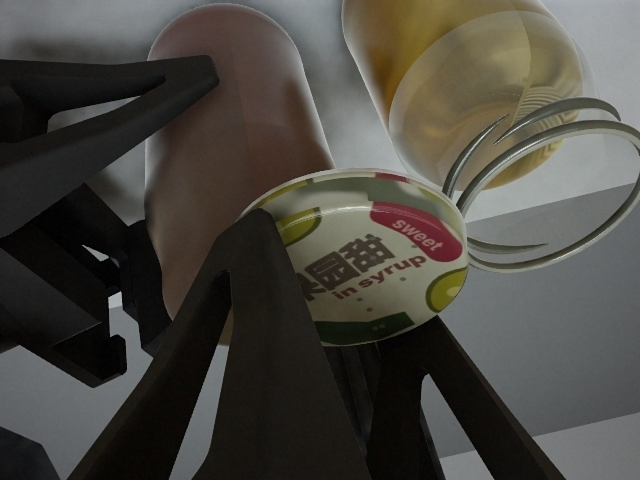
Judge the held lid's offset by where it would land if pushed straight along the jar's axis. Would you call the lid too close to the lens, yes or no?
Yes
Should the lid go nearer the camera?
No
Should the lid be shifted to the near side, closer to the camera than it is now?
No
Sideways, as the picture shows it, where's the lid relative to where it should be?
Too far right
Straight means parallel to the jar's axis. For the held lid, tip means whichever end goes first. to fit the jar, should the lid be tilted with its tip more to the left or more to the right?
left
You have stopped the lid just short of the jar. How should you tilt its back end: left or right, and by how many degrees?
Right, 7°
